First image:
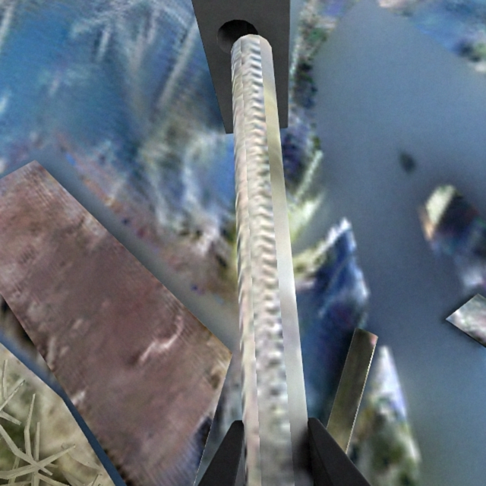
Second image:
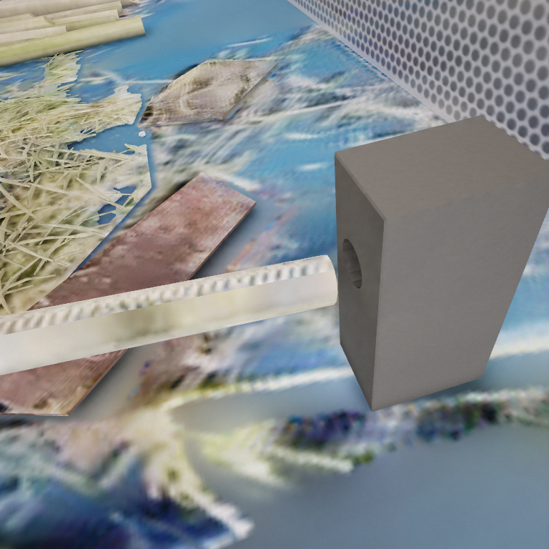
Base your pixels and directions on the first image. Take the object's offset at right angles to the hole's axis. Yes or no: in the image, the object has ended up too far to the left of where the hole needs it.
No
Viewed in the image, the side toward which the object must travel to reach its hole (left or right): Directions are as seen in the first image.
Left
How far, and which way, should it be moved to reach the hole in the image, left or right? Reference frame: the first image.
5.9 mm left
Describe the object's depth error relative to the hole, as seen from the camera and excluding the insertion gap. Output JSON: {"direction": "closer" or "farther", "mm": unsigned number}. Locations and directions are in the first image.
{"direction": "closer", "mm": 1.8}
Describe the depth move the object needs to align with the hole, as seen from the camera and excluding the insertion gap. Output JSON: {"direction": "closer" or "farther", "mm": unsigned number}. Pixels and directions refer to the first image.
{"direction": "farther", "mm": 1.8}
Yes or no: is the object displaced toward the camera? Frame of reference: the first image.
Yes
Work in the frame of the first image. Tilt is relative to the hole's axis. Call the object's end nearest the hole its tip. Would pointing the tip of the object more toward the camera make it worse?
No
